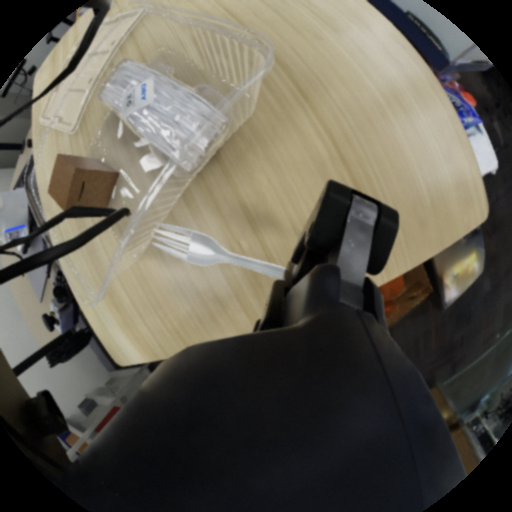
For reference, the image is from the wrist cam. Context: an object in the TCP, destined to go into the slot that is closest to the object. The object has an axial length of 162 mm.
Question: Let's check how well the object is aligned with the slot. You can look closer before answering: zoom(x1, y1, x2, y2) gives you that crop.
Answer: zoom(60, 110, 300, 350)
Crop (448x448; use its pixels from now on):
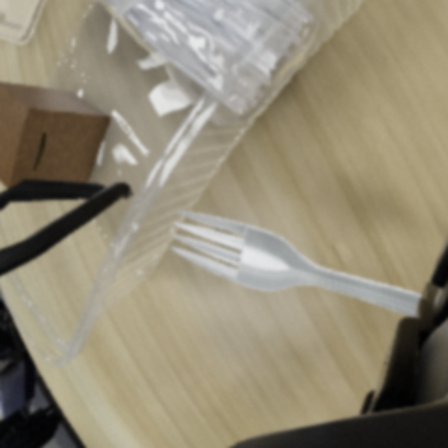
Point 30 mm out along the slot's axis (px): (63, 172)
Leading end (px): (173, 229)
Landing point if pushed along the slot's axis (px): (39, 127)

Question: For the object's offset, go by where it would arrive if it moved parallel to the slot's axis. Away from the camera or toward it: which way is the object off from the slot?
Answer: toward
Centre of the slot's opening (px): (40, 152)
